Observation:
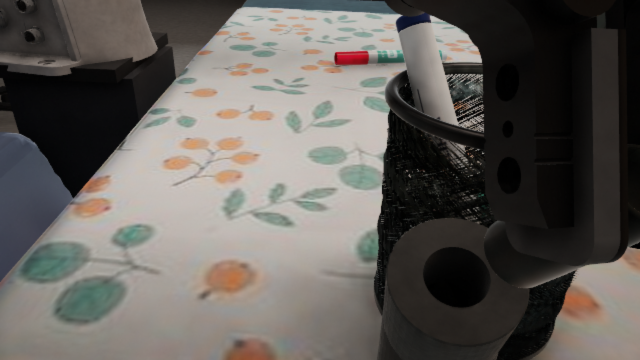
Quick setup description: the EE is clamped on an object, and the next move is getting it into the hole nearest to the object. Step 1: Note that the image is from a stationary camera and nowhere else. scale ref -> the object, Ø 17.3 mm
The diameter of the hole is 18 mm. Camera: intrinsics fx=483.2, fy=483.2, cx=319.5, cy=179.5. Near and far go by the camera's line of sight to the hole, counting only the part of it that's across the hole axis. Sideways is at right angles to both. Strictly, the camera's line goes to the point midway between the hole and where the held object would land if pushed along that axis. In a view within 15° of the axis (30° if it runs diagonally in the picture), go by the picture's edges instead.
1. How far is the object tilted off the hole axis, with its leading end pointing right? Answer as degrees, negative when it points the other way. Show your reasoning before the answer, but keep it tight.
Leading end at [516, 252]
30 mm back along its center line: [608, 204]
If it were straight, that would be at [555, 178]
The difference has a component of 59.7 px right
At about 5.92 px/mm, that's 59.7 / 5.92 = 10.1 mm
Its back end leans asin(10.1 / 30) = 20° that way, so its leading end points left
So: -20
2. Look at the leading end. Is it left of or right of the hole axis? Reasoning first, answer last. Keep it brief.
Leading end at [516, 252], hole at [456, 276]
Gap along the axis ≈ 17.6 mm
Pushed straight in, it lands at [499, 283]
Its miss has a component of 42.9 px right
Scale that way ≈ 3.93 px/mm
Offset = 42.9 / 3.93 = 10.9 mm
So: Right
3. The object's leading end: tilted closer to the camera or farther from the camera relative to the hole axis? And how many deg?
0°
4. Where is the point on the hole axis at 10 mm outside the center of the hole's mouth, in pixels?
[462, 259]
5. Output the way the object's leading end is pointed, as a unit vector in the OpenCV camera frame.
[-0.21, 0.43, 0.88]
